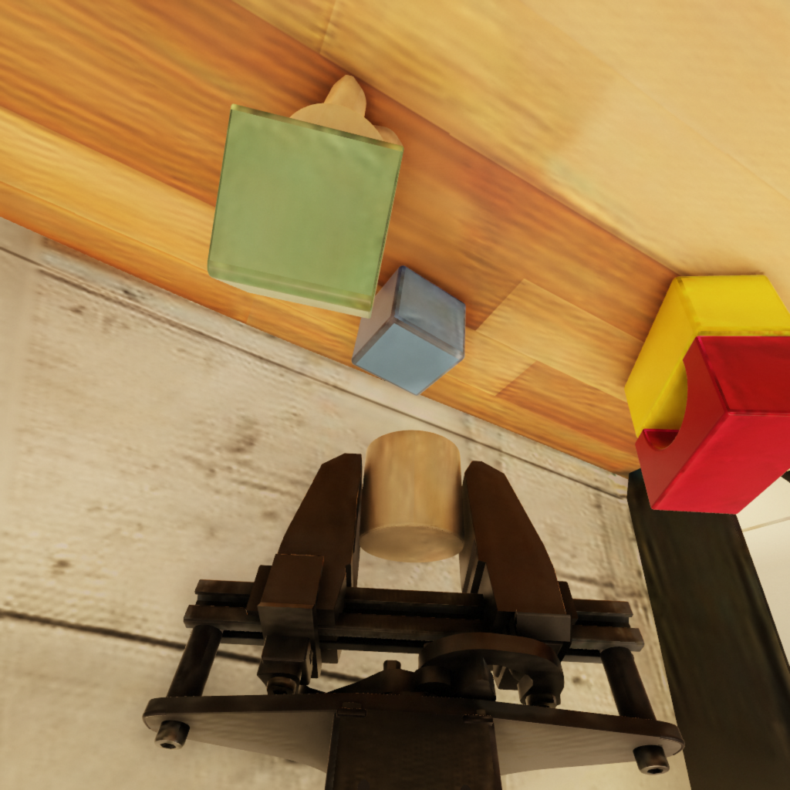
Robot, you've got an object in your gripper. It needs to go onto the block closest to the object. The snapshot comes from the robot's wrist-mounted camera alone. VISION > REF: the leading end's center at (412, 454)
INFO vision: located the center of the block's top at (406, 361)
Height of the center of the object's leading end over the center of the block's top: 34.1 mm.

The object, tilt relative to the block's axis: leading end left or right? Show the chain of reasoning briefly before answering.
Leading end at (412, 454)
20 mm back along its center line: (411, 515)
If it were straight, that would be at (406, 515)
The difference has a component of 4.9 px right
At about 3.5 px/mm, that's 4.9 / 3.5 = 1.4 mm
Its rear end leans asin(1.4 / 20) = 4° that way, so its leading end points left
=> left
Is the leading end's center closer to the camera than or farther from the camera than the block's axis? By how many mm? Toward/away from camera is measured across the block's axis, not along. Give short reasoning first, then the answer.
Leading end at (412, 454), block at (406, 361)
Gap along the axis ≈ 34.1 mm
Pushed straight on, it lands at (420, 372)
Its miss has a component of 9.5 px farther from the camera
Scale that way ≈ 1.88 px/mm
Offset = 9.5 / 1.88 = 5.1 mm
=> 5.1 mm farther
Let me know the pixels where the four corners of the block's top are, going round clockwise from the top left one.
(391, 317), (466, 358), (418, 398), (349, 364)
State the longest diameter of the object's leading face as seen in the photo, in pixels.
94
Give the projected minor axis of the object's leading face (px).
48
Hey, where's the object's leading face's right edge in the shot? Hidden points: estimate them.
(459, 457)
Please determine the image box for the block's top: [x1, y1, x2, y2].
[349, 317, 466, 398]
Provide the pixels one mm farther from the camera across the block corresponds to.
1.9
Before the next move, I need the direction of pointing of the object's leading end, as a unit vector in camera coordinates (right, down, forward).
[0.04, -0.79, 0.61]
